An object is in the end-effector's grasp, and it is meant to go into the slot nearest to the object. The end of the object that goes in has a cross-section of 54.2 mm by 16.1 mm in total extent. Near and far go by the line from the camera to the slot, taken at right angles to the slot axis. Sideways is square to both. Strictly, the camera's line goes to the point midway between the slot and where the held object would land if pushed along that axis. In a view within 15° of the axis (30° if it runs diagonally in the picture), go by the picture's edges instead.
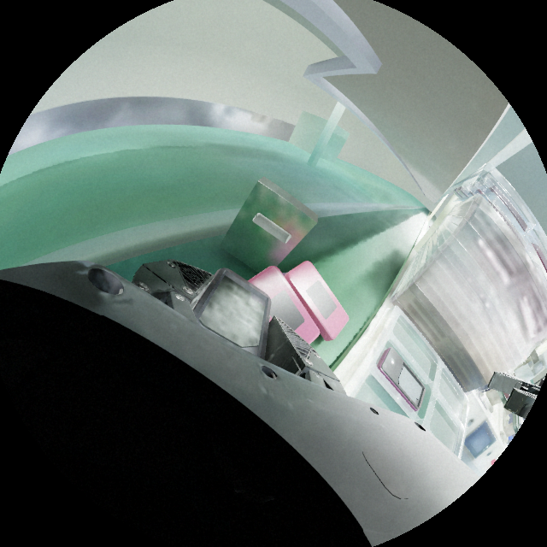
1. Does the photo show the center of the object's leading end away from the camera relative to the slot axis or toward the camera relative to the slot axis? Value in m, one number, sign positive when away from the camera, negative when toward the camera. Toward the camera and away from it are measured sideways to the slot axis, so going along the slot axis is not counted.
-0.002
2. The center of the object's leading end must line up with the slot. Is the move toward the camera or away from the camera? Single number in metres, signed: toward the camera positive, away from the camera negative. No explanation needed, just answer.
-0.002
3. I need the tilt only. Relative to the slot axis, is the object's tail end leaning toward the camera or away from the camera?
toward
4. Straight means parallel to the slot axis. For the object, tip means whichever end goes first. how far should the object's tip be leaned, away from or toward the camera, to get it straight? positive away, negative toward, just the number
-17°
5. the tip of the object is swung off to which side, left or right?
left
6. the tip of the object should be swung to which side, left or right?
right
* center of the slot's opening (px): (272, 228)
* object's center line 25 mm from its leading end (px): (237, 302)
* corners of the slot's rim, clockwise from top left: (258, 211), (292, 235), (285, 244), (251, 221)
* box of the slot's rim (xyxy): [251, 211, 292, 244]
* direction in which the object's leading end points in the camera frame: [0.06, -0.44, 0.90]
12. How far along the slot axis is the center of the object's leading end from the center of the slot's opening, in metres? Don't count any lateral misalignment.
Unclear from this far: about 0.104 to 0.131 m. A closer look would settle it.
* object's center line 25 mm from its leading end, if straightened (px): (233, 307)
